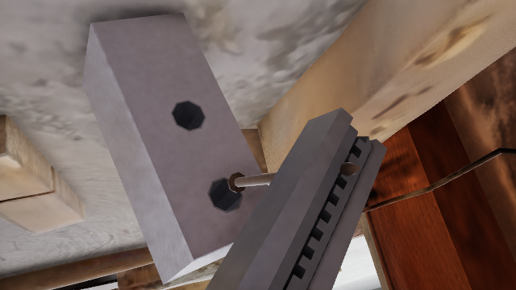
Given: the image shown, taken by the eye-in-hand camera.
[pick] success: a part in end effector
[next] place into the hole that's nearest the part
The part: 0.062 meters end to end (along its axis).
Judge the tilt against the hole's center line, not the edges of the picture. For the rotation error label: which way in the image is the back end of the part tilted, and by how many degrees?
Right, 4°
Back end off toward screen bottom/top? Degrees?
Toward screen bottom, 18°
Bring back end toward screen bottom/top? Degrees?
Toward screen top, 18°
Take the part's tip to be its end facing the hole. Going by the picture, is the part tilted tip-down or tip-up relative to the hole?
tip-up
